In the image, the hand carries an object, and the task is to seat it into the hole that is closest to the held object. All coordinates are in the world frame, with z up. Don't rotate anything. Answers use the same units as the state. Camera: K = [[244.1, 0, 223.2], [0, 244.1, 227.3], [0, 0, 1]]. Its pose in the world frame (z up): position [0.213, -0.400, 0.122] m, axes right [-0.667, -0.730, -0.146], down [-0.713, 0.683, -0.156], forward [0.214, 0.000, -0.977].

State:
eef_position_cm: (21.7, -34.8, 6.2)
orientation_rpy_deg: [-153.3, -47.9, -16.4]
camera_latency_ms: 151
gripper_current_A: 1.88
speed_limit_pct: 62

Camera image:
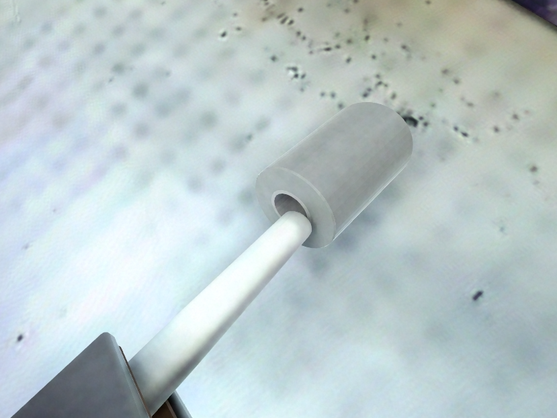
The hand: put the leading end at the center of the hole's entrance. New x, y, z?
(22.2, -34.9, 6.0)
